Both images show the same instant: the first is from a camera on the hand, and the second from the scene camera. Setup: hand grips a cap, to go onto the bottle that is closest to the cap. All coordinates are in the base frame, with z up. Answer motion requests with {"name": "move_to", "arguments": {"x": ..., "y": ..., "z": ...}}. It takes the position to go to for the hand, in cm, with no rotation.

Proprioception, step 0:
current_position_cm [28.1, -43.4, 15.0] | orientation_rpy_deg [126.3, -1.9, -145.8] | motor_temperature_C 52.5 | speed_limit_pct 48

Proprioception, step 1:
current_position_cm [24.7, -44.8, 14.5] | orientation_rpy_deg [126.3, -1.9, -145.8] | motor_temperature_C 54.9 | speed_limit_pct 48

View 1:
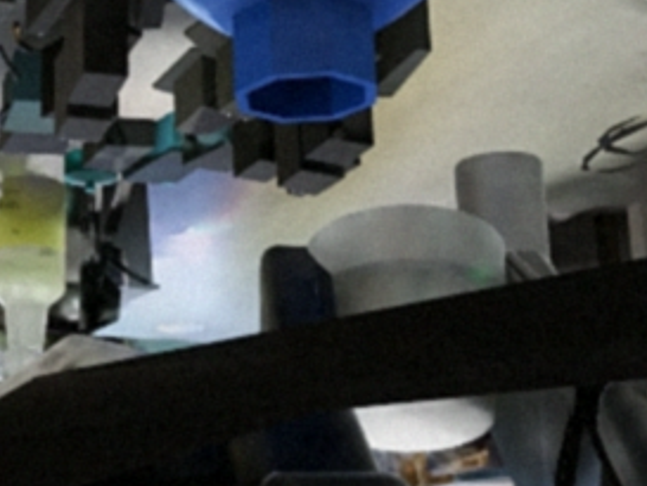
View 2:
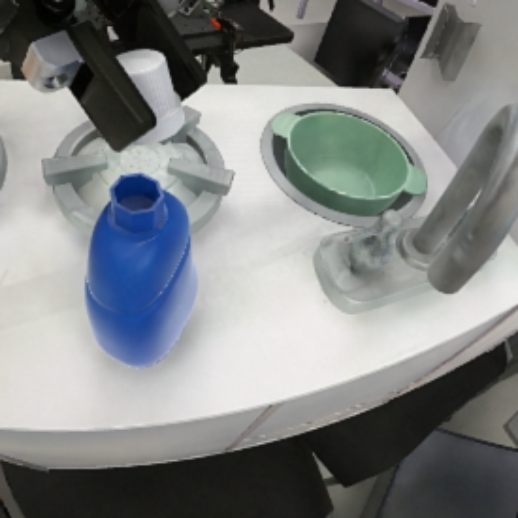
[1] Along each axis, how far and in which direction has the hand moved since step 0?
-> [-3.4, -1.4, -0.5]
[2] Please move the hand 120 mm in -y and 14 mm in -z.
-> {"name": "move_to", "arguments": {"x": 24.7, "y": -56.8, "z": 13.1}}
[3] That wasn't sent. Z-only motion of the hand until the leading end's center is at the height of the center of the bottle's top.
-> {"name": "move_to", "arguments": {"x": 24.7, "y": -44.8, "z": 12.3}}
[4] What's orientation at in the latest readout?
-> [126.3, -1.9, -145.8]
